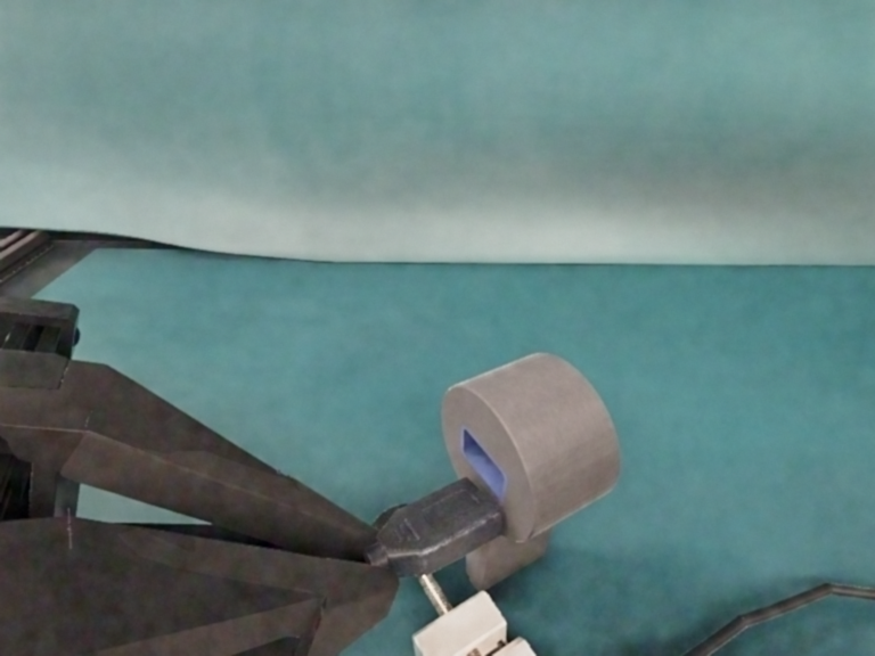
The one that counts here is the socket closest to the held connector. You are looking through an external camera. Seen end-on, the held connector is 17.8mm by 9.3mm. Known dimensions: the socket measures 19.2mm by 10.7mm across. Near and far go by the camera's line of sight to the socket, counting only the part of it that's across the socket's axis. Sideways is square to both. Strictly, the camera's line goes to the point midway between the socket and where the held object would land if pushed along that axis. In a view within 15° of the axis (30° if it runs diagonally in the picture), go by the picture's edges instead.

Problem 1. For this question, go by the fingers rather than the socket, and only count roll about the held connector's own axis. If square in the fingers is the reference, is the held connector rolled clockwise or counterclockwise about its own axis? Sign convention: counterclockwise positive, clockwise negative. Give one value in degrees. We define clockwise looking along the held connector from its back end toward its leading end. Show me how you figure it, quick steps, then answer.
Across its leading end, its midline runs from x=468, y=486 to x=503, y=523
Square in the fingers, that would run from x=467, y=483 to x=503, y=526
So it's rolled about 7° counterclockwise
=> 7
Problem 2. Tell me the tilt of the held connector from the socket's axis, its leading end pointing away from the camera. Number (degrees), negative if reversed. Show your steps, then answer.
If it were straight, the held connector would be seen about 68° from end-on
It's seen about 69° from end-on
Its back end leans 69 - 68 = 1° away from the camera, so its leading end points towards the camera
=> -1
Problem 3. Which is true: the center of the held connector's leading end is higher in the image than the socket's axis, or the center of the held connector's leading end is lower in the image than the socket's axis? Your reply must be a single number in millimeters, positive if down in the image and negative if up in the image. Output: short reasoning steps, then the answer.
Leading end at x=484, y=504, socket at x=482, y=463
Gap along the axis ≈ 2.2 mm
Pushed straight in, it lands at x=491, y=500
Its miss has a component of 37.8 px down in the image
Scale that way ≈ 3.82 px/mm
Offset = 37.8 / 3.82 = 9.9 mm
=> 9.9
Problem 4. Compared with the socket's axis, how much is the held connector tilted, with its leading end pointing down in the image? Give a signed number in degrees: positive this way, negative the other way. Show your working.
Leading end at x=484, y=504
30 mm back along its center line: x=385, y=555
If it were straight, that would be at x=386, y=555
The difference has a component of 0.1 px up in the image
At about 4.23 px/mm, that's 0.1 / 4.23 = 0.0 mm
Its back end leans asin(0.0 / 30) = 0° that way
=> 0
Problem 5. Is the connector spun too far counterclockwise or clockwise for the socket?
Counterclockwise
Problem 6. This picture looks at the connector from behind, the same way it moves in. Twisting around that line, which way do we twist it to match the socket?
Clockwise.
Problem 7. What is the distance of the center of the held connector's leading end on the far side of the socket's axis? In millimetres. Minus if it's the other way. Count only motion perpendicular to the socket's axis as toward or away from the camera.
5.9
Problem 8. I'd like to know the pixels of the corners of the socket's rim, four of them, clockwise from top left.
x=463, y=426, x=504, y=475, x=501, y=501, x=462, y=452
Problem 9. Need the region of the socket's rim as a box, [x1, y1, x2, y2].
[462, 426, 504, 501]
